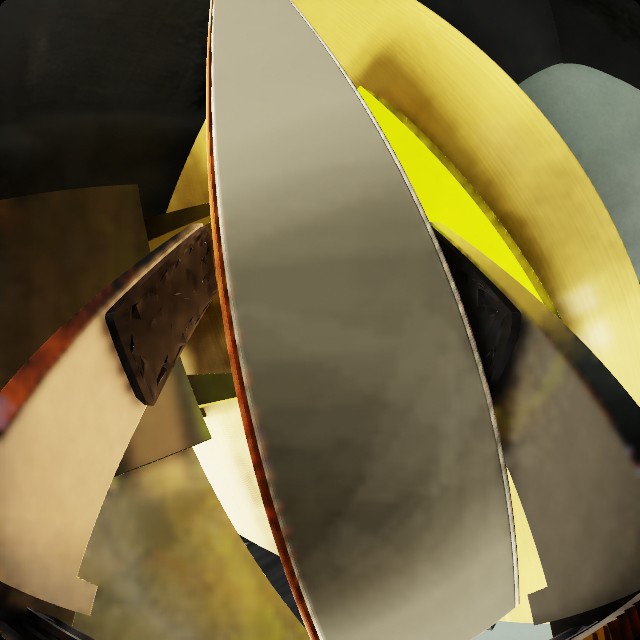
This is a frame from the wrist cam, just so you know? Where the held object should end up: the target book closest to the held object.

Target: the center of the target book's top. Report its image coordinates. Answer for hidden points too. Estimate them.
(377, 293)
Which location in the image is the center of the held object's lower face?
(304, 264)
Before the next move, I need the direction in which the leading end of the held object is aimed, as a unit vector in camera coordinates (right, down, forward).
[0.94, -0.16, 0.30]
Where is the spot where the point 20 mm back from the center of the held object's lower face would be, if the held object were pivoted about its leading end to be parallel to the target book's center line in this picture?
(270, 268)
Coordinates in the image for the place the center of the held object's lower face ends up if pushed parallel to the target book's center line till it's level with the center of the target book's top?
(384, 257)
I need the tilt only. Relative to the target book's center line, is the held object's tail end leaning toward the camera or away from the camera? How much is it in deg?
away, 26 deg
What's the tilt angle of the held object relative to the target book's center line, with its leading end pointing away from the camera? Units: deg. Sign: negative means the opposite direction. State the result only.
-26
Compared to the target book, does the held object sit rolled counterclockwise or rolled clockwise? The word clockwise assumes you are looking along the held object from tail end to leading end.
clockwise
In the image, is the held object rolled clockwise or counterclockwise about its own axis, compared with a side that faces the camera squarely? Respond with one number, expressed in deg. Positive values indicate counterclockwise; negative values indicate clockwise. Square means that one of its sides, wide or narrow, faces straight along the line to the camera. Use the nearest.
27
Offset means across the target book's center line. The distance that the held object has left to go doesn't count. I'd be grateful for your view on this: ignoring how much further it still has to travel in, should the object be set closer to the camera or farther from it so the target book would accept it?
farther
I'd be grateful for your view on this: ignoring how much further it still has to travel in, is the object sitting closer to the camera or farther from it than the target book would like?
closer
